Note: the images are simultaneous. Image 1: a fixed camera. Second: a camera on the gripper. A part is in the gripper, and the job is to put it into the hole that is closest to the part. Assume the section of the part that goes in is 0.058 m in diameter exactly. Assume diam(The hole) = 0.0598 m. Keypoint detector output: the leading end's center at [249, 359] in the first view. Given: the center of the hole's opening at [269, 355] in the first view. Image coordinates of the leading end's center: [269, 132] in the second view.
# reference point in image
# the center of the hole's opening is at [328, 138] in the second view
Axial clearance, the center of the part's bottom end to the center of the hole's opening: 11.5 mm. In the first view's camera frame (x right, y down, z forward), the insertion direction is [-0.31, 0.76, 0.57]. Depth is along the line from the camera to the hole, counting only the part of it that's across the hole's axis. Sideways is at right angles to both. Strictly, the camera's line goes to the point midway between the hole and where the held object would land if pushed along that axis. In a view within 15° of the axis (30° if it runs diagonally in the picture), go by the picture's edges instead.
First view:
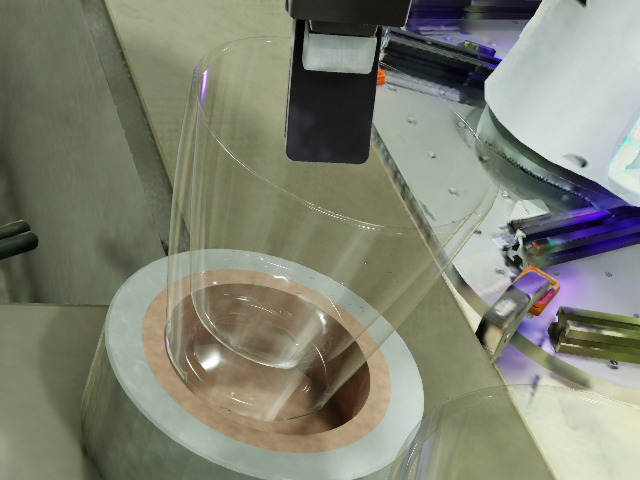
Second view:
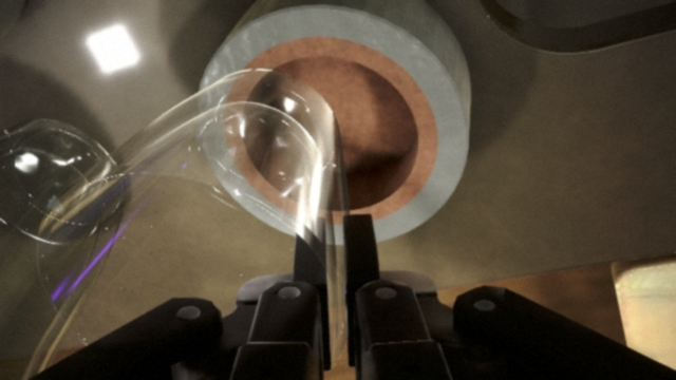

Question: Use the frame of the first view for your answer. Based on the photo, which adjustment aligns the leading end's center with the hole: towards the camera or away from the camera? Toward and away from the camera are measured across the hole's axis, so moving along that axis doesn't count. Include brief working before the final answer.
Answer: The first view: leading end at [249, 359], hole at [269, 355]
The second view: leading end at [269, 132], hole at [328, 138]
Let g be the gap along the axis, d the offset away from the first view's camera, and s the offset to the right in the first view
s ≈ -4.5 mm
In the first view it looks -2.9 mm out along the axis: 0.77 g + 0.64 d = -2.9
In the second view it looks -18.5 mm across the axis (right is positive): 0.99 d + 0.13 s = -18.5
Solving: g = 11.3 mm, d = -18.1 mm
Final answer: Away

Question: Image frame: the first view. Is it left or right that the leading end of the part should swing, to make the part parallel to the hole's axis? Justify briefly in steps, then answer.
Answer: Leading end at [249, 359]
50 mm back along its center line: [314, 213]
If it were straight, that would be at [306, 211]
The difference has a component of 7.5 px right
At about 4.14 px/mm, that's 7.5 / 4.14 = 1.8 mm
Its tail end leans asin(1.8 / 50) = 2° that way, so its leading end points left
Final answer: Right
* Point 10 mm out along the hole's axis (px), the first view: [279, 329]
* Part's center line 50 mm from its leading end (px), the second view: [222, 233]
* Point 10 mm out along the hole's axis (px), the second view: [323, 154]
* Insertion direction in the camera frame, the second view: [0.17, -0.57, 0.81]
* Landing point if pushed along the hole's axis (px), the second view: [277, 115]
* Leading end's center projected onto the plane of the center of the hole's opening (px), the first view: [237, 389]

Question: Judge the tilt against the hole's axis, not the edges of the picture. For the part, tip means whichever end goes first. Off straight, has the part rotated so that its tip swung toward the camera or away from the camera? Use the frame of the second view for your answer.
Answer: Toward the camera
